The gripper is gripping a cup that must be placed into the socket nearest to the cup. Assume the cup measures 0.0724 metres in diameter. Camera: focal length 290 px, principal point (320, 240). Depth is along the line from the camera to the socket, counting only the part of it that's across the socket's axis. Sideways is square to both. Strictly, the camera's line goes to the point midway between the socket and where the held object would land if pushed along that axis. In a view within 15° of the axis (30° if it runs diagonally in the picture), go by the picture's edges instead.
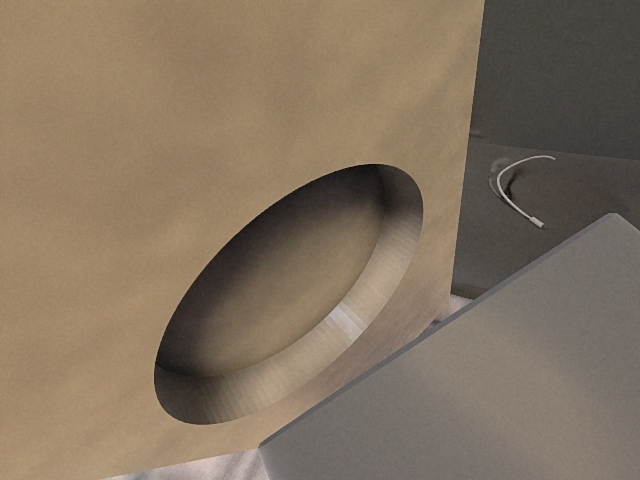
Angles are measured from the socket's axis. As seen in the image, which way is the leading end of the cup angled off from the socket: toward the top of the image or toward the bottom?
top
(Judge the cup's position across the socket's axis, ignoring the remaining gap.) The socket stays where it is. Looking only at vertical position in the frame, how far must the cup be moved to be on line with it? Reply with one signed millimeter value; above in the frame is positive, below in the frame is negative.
-11.1 mm
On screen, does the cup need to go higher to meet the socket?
No
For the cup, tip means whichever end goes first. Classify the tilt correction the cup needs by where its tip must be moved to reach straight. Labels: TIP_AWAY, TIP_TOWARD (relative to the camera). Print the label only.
TIP_AWAY
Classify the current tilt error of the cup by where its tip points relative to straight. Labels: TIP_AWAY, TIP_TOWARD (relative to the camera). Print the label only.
TIP_TOWARD
